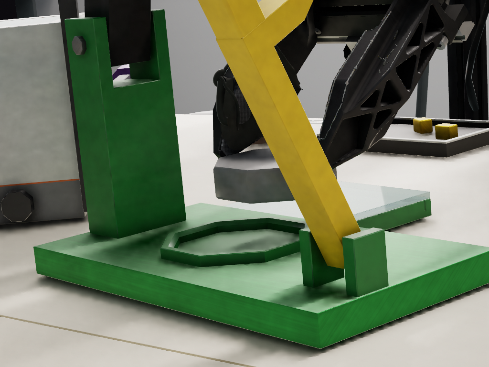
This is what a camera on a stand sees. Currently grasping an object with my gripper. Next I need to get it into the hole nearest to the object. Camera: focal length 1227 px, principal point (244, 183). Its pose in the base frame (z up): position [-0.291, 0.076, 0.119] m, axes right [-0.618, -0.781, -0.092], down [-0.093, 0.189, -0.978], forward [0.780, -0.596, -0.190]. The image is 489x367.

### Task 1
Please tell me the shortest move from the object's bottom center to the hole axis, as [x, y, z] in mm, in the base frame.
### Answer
[4.1, 16.9, 0.0]
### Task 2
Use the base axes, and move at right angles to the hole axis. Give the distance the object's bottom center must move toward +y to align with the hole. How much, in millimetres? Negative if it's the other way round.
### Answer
17
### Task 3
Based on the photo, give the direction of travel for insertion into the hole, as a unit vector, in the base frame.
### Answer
[0.00, 0.00, -1.00]
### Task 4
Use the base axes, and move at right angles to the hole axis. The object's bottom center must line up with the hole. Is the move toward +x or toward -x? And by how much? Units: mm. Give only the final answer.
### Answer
+x, 4 mm
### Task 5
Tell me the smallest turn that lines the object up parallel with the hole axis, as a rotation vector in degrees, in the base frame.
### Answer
[0, 0, 0]
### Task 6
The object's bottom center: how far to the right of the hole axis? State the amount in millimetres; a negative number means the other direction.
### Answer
16
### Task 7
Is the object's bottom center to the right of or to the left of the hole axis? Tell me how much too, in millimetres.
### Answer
Right, 16 mm
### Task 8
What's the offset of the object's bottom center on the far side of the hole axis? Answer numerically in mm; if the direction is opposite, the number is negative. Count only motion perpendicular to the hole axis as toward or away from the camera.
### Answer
7
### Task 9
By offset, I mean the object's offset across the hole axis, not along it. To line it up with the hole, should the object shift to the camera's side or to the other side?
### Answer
the camera's side
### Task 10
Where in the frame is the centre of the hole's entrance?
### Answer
(238, 234)
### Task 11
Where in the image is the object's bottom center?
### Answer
(277, 189)
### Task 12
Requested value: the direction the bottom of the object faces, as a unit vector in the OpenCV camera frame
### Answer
[0.09, 0.98, 0.19]
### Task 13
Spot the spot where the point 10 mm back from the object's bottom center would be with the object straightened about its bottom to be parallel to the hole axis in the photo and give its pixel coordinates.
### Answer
(275, 162)
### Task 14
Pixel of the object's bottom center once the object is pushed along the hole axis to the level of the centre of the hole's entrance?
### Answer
(280, 226)
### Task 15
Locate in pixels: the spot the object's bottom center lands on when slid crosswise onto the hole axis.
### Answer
(234, 197)
